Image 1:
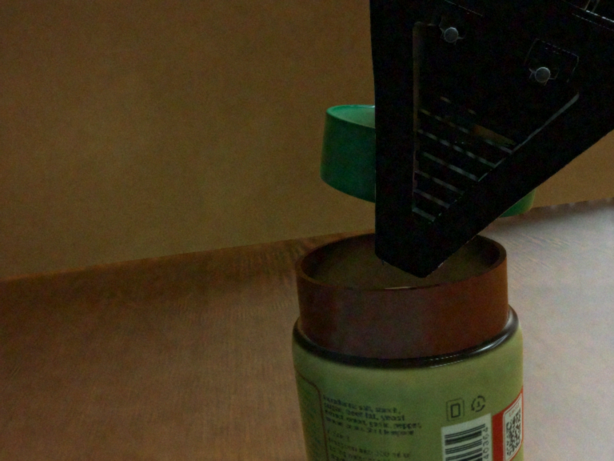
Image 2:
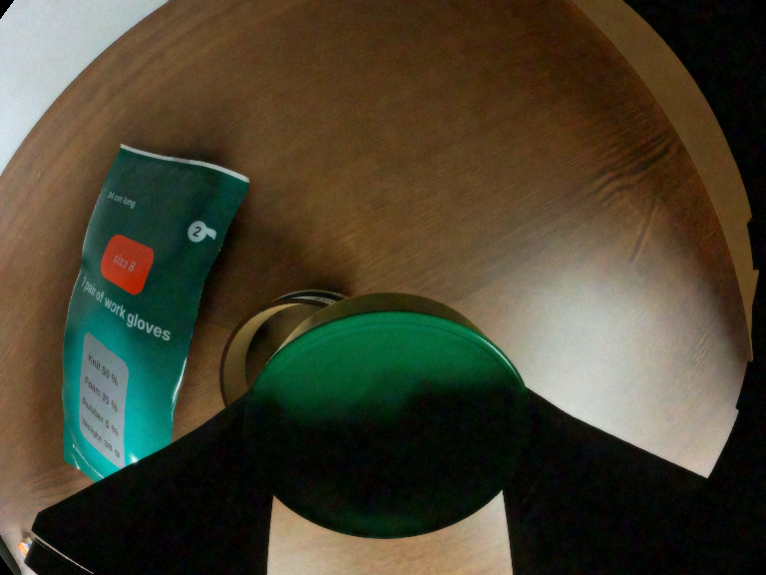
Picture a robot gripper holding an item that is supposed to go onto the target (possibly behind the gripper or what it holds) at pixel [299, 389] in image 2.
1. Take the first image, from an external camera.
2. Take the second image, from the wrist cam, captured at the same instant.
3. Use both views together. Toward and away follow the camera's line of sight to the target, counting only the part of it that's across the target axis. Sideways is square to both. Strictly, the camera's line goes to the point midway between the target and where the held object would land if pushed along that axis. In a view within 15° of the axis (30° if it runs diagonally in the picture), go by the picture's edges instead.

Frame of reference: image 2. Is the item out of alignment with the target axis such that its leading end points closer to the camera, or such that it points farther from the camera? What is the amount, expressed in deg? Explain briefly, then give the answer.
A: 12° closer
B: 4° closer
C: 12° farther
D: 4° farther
Leading end at (386, 410)
20 mm back along its center line: (389, 456)
If it were straight, that would be at (388, 439)
The difference has a component of 16.3 px farther from the camera
At about 4.08 px/mm, that's 16.3 / 4.08 = 4.0 mm
Its rear end leans asin(4.0 / 20) = 12° that way, so its leading end points closer to the camera
Answer: A

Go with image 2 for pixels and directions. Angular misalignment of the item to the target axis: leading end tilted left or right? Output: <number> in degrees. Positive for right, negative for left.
-6

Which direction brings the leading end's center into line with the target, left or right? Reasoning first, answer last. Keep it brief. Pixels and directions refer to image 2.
Leading end at (386, 410), target at (299, 389)
Gap along the axis ≈ 14.5 mm
Pushed straight on, it lands at (386, 395)
Its miss has a component of 82.6 px right
Scale that way ≈ 3.13 px/mm
Offset = 82.6 / 3.13 = 26.4 mm
Answer: Left

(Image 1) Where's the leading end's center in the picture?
(423, 185)

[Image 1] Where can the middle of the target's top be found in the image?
(397, 255)

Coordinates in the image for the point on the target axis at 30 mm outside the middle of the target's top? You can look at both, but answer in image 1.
(390, 150)

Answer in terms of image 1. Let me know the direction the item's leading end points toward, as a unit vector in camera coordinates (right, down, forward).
[-0.11, 0.95, 0.31]

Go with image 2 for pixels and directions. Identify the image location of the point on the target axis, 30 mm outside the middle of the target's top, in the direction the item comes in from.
(269, 421)

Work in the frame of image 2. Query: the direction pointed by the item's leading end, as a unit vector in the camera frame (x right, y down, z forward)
[-0.02, -0.18, 0.98]

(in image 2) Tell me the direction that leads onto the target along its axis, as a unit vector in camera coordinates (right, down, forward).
[0.00, 0.04, 1.00]

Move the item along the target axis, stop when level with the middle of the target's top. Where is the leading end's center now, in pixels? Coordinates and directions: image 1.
(426, 230)
